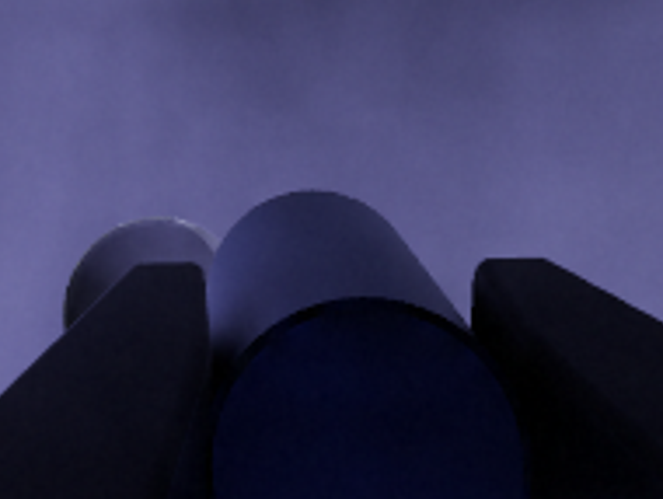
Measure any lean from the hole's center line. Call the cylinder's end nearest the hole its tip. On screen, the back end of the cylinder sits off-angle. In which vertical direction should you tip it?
Up

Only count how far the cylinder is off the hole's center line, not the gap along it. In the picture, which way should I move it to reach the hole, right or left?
left

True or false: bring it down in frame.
True

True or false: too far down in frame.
False

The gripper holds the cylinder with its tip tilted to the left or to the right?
The tip is tilted to the right.

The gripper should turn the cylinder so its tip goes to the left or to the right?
So the tip goes to the left.

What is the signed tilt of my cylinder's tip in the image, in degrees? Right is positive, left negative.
8°
